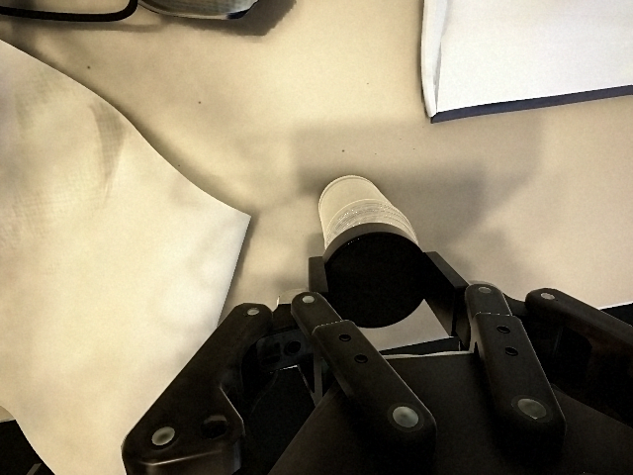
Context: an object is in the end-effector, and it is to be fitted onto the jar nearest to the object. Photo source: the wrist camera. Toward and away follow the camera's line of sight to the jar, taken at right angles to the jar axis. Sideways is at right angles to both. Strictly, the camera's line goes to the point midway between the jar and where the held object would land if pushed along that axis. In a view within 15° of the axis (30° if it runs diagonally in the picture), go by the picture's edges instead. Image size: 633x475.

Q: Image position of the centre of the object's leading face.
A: [370, 270]
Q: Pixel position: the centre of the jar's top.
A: [376, 258]
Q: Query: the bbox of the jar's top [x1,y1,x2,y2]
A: [332, 216, 419, 297]
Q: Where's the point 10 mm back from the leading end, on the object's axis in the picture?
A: [374, 280]
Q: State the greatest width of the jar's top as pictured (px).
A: 88 px
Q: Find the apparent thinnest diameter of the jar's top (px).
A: 78 px
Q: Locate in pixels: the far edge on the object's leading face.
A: [389, 309]
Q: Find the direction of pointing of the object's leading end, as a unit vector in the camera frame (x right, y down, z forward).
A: [-0.05, -0.38, 0.92]
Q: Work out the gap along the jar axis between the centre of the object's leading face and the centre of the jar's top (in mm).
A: 4.4 mm
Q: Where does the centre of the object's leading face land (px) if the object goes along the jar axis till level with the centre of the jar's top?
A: [369, 266]
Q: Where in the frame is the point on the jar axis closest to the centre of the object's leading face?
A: [378, 262]
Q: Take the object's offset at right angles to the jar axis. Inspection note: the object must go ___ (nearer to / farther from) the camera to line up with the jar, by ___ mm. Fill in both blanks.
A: Nearer to, 2.4 mm
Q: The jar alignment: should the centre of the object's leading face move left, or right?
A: Right
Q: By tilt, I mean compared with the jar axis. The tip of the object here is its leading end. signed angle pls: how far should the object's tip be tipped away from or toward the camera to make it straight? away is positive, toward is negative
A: +3°
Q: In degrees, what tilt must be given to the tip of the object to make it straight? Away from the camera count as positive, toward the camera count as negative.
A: +3°
